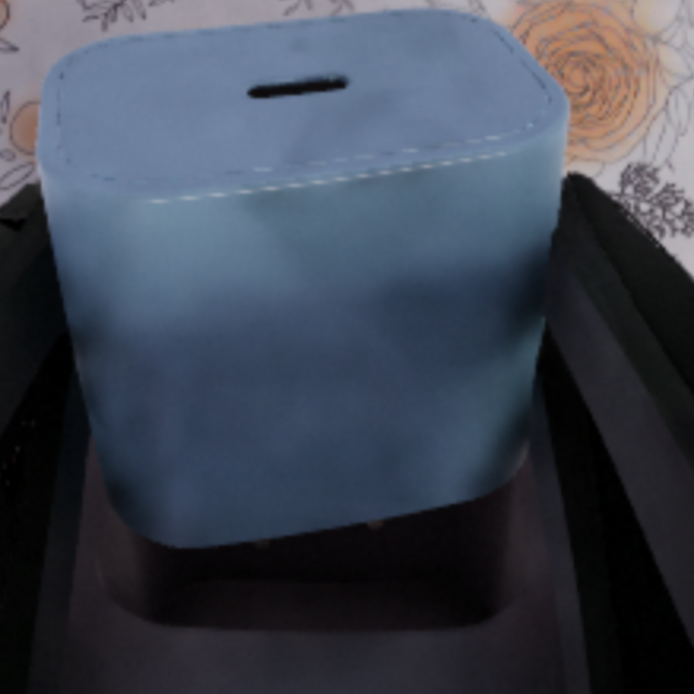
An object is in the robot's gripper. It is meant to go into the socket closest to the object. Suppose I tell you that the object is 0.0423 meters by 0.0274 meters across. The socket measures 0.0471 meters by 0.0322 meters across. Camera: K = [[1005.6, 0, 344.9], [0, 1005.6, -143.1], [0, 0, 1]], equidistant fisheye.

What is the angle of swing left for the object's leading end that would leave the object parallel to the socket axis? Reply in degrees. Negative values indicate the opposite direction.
0
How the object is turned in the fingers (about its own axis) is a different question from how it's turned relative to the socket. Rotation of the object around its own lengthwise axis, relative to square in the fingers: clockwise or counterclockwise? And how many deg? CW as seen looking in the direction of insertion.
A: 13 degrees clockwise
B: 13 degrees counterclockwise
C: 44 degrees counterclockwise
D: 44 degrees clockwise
B
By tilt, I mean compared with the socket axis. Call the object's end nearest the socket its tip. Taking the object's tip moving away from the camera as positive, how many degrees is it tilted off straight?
6°
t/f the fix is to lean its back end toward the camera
false
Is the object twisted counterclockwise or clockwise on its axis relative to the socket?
counterclockwise
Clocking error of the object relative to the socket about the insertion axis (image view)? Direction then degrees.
CCW 14 deg
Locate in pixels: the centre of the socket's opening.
(313, 524)
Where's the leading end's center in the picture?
(314, 520)
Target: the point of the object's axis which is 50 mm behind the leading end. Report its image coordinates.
(299, 161)
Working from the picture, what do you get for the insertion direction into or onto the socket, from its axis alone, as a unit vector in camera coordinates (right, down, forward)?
[0.02, 0.99, 0.17]
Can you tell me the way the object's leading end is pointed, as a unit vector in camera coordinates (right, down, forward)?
[0.01, 0.97, 0.26]
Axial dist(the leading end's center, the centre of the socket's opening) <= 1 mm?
yes
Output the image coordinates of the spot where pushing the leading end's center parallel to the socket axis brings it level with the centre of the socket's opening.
(314, 524)
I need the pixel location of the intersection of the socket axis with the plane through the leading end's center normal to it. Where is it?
(313, 520)
